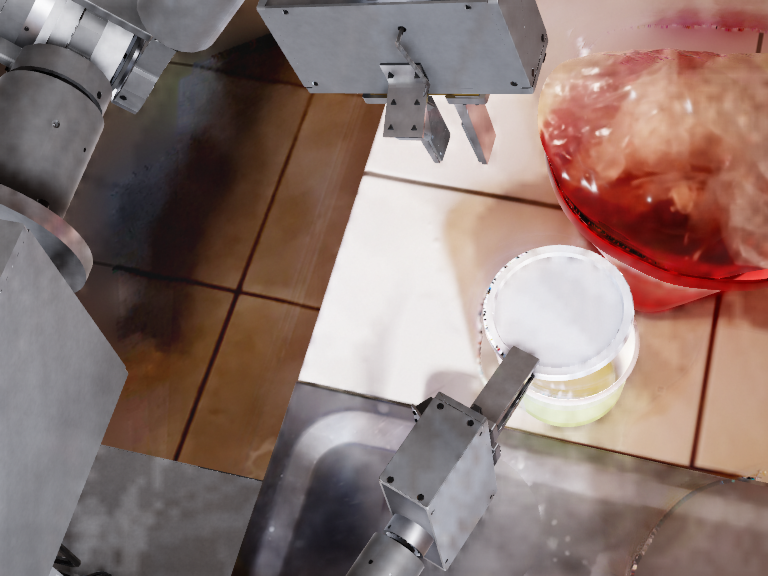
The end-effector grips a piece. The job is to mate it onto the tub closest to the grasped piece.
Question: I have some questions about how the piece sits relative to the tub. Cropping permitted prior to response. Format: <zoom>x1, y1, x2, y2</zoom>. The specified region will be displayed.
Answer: <zoom>360, 160, 670, 470</zoom>
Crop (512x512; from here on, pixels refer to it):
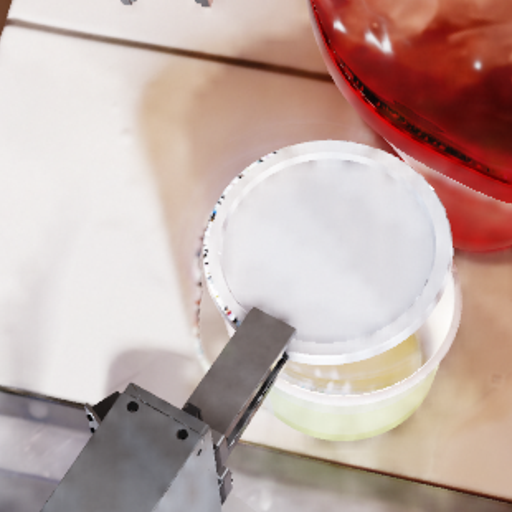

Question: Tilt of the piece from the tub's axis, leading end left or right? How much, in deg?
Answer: 0°

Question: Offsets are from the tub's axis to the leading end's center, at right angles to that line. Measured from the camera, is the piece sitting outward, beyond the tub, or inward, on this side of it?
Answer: Outward

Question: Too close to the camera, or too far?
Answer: Too far.
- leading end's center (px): (327, 252)
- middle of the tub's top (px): (340, 294)
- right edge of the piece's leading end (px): (454, 251)
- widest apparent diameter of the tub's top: 241 px
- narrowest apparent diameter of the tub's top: 210 px
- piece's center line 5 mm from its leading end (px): (327, 248)
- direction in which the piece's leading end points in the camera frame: [0.13, 0.49, 0.86]
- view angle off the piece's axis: 28°
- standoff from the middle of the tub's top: 17 mm
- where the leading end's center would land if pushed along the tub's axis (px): (327, 268)
